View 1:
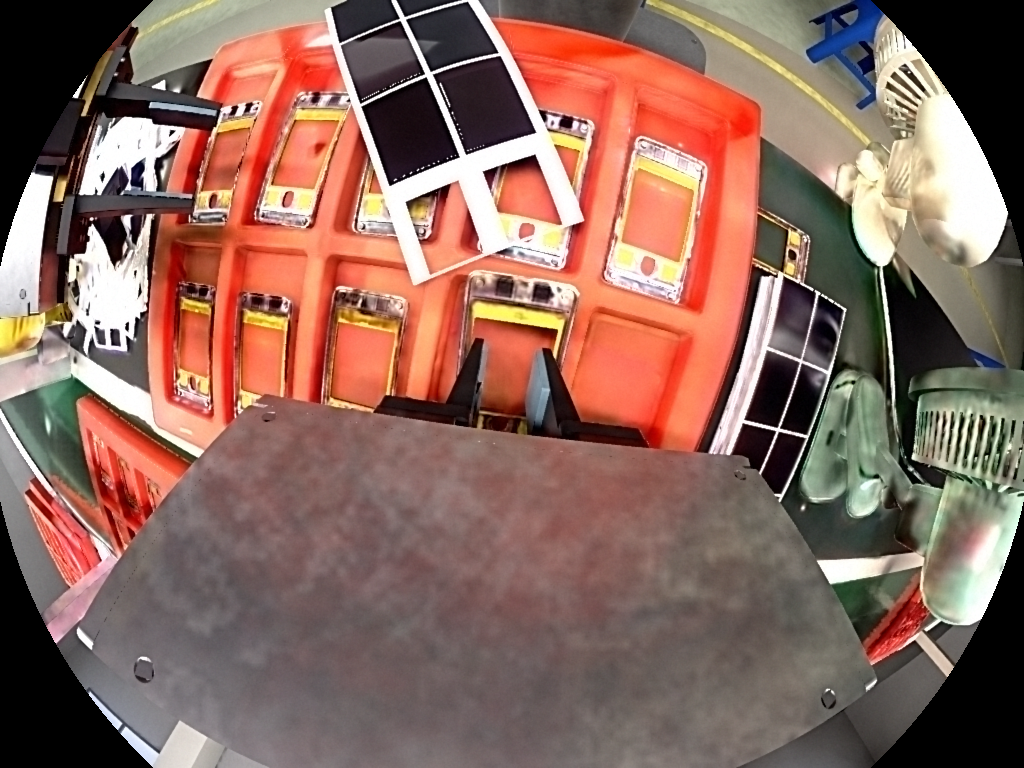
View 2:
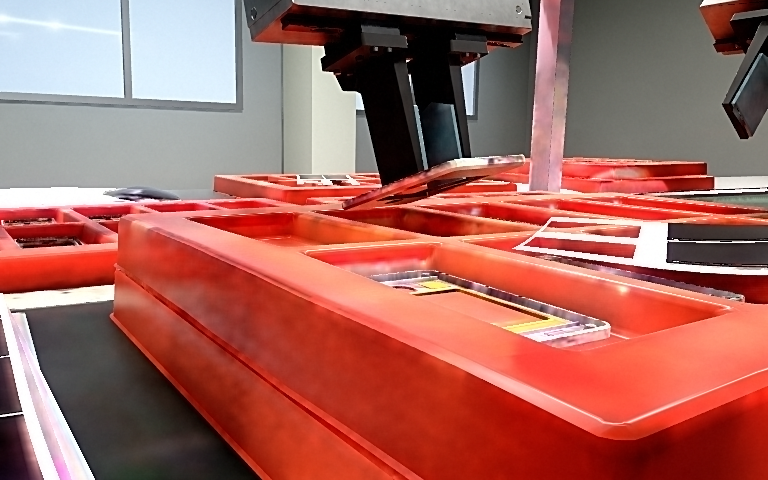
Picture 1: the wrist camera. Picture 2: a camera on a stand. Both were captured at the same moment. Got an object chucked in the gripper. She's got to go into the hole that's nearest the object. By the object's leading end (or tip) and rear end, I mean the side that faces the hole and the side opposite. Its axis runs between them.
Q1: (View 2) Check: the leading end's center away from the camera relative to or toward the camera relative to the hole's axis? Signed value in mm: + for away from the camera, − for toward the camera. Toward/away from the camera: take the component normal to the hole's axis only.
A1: -22
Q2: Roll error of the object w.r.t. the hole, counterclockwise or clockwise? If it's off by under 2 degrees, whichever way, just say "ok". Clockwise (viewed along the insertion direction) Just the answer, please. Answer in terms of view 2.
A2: Counterclockwise
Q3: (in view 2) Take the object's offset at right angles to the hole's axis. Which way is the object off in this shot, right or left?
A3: It's off to the right.
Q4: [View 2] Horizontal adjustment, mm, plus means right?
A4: -7 mm
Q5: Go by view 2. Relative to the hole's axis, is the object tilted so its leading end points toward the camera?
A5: Yes
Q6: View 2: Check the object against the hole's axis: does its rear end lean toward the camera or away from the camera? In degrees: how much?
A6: 11 degrees away
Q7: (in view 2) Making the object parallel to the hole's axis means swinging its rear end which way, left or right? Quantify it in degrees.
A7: 13 degrees right
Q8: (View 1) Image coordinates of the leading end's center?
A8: (508, 372)
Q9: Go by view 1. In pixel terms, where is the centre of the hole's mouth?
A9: (485, 399)
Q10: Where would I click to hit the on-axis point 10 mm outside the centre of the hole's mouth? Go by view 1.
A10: (484, 405)
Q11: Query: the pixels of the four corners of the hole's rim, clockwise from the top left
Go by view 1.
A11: (450, 272), (570, 298), (517, 507), (415, 485)
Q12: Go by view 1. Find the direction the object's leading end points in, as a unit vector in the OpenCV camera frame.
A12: [0.00, -0.51, 0.86]
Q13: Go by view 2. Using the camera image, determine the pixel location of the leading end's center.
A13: (428, 189)
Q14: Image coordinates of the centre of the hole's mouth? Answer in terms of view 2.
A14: (415, 220)
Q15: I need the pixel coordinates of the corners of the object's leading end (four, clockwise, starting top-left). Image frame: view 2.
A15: (339, 211), (454, 170), (530, 163), (409, 203)
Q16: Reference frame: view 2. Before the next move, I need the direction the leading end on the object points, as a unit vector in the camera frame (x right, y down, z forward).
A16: [0.19, 0.98, -0.06]
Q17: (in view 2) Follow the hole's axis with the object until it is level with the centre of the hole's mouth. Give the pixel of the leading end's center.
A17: (427, 225)
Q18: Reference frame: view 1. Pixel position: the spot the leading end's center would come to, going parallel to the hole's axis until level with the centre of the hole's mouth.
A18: (508, 364)
